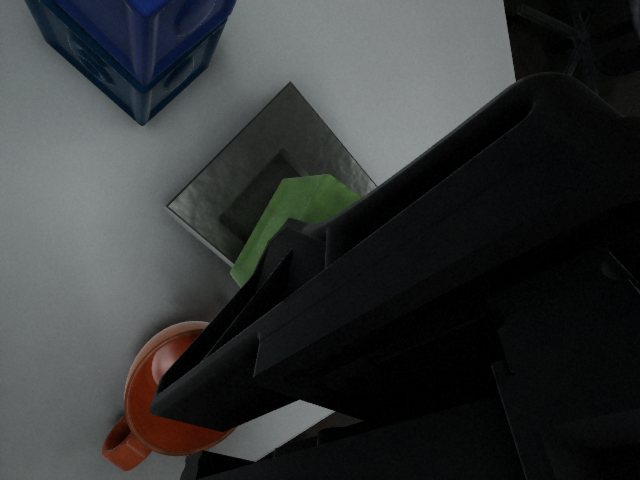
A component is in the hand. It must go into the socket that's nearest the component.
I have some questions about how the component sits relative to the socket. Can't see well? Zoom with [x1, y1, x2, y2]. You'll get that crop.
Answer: [90, 40, 420, 370]
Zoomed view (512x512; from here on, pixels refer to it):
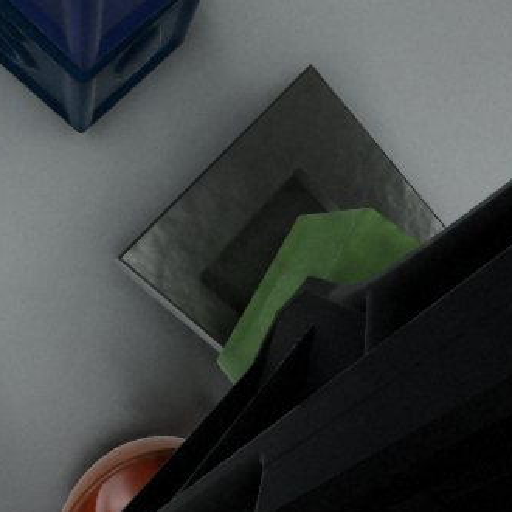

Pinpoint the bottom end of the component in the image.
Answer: (326, 324)

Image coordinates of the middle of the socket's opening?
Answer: (305, 272)

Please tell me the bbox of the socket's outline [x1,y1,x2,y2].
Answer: [196, 164, 395, 378]

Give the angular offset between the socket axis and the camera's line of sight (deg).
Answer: 22.6°

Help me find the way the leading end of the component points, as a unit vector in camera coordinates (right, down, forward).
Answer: [-0.41, -0.13, 0.90]

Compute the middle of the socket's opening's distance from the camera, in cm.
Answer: 19.6 cm

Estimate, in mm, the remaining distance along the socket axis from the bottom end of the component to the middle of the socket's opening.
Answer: 19 mm

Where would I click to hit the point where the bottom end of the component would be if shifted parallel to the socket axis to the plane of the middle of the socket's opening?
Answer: (304, 321)

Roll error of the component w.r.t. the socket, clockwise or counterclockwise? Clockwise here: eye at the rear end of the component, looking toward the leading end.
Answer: Counterclockwise

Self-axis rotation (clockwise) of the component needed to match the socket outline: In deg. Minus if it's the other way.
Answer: +13.5

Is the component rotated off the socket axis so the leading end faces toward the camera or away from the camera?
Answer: Away

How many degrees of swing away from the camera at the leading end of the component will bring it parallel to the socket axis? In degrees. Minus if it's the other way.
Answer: -3.8

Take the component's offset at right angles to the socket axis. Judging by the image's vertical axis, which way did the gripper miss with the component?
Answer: Down

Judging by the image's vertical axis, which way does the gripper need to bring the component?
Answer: Up

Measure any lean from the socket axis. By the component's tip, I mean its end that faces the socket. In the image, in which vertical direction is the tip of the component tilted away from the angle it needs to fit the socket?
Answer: Up

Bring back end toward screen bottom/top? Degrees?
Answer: Toward screen top, 6.1°

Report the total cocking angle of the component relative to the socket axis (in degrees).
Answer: 7.2°
